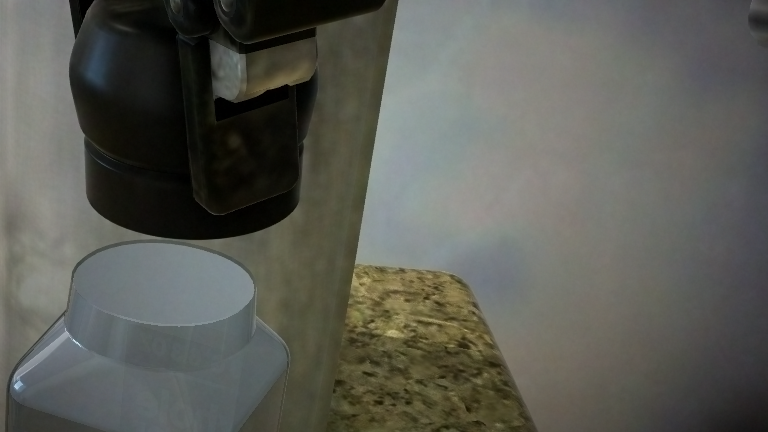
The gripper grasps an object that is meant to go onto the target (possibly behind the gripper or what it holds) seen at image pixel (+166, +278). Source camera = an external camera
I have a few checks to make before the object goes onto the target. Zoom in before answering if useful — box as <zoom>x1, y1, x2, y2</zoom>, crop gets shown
<zoom>0, 32, 400, 432</zoom>
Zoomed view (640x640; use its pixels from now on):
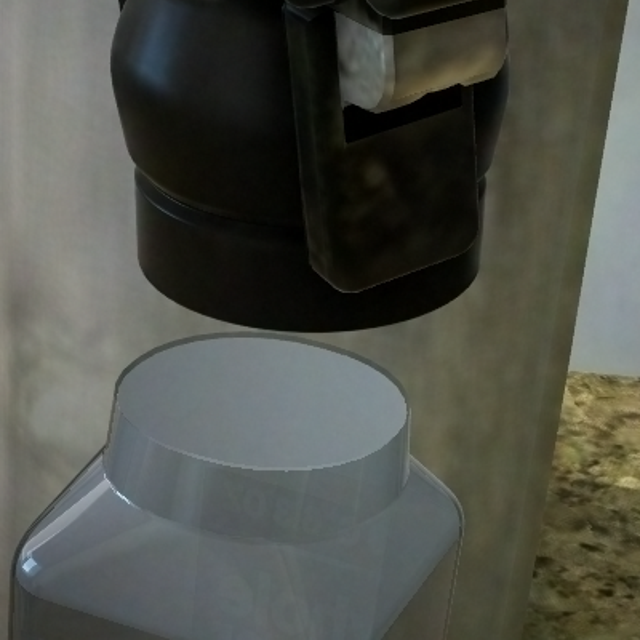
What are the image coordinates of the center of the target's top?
(265, 394)
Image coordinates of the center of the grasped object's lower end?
(312, 255)
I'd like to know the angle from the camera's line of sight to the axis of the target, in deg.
63
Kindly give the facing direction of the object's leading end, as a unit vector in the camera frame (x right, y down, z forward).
[-0.10, 0.89, 0.44]
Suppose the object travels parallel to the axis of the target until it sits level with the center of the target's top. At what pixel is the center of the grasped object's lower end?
(297, 395)
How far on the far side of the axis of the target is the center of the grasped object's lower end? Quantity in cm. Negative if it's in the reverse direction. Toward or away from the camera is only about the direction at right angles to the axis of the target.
0.1
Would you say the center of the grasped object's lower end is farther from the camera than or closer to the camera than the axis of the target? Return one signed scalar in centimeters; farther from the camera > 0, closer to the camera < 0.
0.1
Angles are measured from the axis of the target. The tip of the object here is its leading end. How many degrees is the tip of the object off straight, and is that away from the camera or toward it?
3°, away from the camera
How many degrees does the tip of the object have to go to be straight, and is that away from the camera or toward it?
3°, toward the camera
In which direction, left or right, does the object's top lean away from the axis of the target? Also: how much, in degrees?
4° left
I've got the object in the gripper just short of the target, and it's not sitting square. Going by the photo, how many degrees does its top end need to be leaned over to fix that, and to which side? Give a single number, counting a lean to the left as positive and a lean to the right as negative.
-4°
